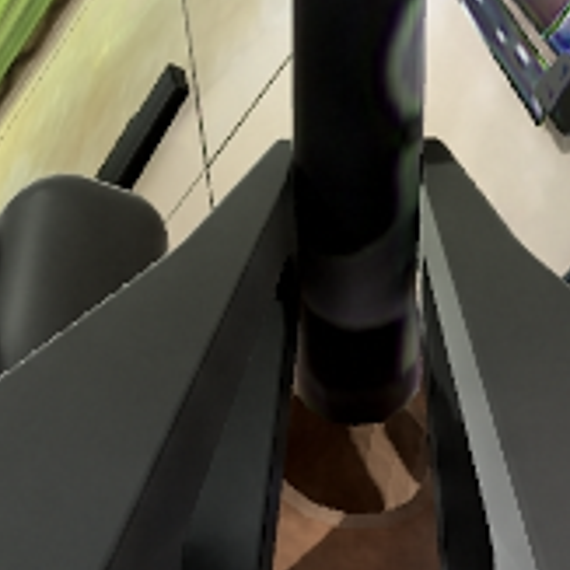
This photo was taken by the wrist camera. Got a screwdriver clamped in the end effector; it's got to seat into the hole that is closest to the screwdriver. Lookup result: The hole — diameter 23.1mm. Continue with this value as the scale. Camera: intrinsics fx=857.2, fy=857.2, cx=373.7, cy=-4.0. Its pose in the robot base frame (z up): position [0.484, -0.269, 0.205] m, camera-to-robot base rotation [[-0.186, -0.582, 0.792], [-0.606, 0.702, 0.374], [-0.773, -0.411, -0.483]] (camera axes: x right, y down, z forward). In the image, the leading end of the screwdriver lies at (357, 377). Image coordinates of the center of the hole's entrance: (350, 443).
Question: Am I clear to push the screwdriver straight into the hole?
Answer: No. Swing the screwdriver's back end 8° right and 9° to the far side, pivoting on its leading end. Move the screwdriver 4 mm to the near side. Then push it straight in.
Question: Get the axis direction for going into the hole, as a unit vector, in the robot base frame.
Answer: [-0.29, 0.87, -0.39]
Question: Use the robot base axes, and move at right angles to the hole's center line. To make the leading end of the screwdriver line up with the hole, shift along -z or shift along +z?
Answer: +z
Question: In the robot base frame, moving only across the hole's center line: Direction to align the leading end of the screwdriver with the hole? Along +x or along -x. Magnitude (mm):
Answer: 4 mm -x
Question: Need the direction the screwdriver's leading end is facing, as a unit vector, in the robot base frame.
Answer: [-0.19, 0.80, -0.57]
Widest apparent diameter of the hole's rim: 164 px
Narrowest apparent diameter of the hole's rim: 126 px
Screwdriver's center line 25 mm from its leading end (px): (357, 241)
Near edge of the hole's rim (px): (336, 512)
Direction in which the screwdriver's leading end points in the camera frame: [-0.01, 0.91, 0.42]
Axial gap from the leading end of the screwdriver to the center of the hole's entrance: 8 mm
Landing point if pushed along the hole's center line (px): (348, 422)
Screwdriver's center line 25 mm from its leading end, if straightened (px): (387, 227)
